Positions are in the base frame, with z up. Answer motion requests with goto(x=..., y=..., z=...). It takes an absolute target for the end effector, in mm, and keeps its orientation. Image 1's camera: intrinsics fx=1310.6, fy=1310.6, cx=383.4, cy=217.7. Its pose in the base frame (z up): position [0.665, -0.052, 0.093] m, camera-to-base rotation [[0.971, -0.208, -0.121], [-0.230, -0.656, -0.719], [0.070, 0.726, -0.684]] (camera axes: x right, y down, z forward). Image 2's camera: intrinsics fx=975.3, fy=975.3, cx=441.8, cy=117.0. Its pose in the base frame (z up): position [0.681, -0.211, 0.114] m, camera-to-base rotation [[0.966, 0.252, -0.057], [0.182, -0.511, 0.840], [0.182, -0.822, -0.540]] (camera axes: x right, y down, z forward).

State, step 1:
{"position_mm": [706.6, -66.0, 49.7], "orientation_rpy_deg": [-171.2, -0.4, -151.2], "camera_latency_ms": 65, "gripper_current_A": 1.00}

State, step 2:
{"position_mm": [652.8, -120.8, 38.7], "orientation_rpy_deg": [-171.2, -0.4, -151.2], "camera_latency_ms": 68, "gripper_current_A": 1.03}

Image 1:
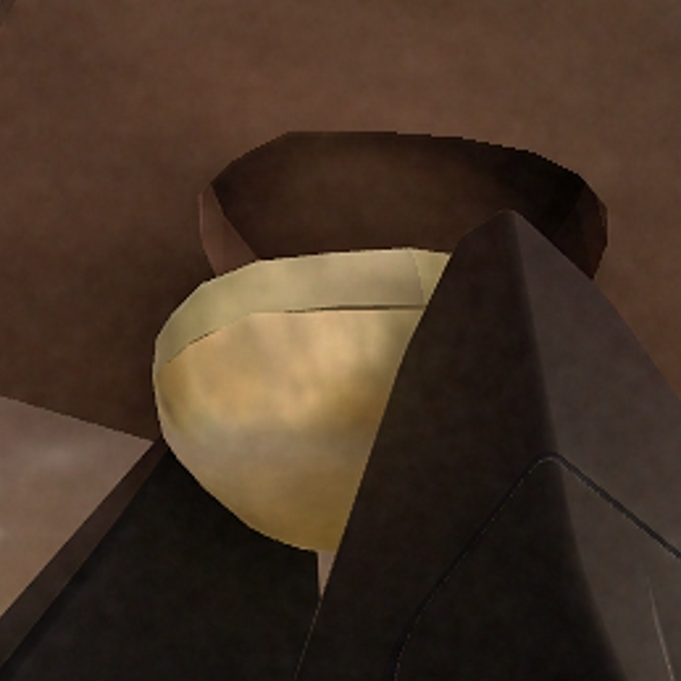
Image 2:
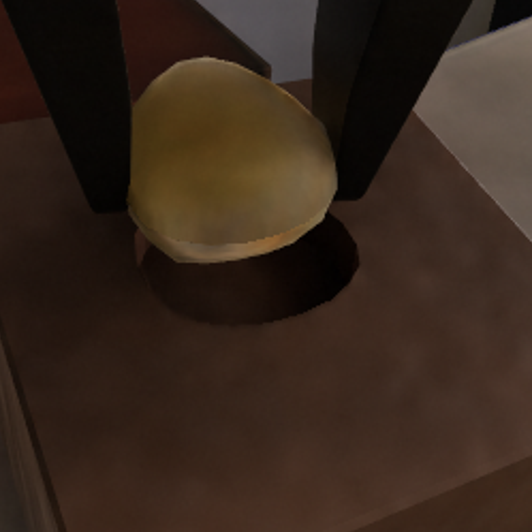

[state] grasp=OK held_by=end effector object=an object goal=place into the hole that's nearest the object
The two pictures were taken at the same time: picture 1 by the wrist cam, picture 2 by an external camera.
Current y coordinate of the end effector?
-120.8
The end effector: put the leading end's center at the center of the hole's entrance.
goto(x=656.6, y=-121.1, z=32.1)
